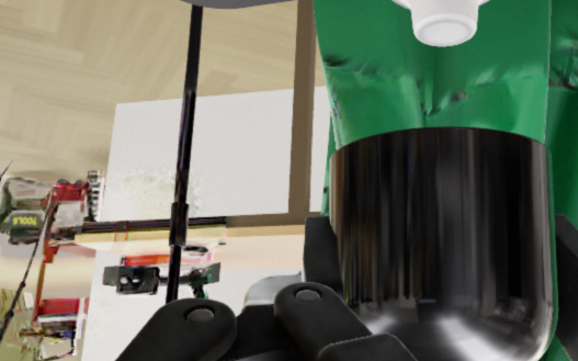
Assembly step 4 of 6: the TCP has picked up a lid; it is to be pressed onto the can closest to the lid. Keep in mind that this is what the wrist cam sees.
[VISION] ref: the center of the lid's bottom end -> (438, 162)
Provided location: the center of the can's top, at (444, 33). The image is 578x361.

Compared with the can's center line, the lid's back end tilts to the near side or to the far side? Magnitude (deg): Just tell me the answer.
1.0° to the far side

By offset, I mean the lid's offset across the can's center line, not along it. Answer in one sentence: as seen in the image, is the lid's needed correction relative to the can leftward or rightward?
Its needed correction is rightward.

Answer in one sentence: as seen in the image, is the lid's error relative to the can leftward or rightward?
Its error is leftward.

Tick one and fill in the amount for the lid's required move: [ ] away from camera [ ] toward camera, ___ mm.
Toward camera, 6.5 mm

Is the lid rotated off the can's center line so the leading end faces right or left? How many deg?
0.4° left
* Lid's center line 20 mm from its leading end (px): (439, 242)
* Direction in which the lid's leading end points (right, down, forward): [0.02, -0.97, 0.25]
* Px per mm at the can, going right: 4.1
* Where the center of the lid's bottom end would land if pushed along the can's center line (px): (436, 46)
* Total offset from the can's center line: 6.9 mm
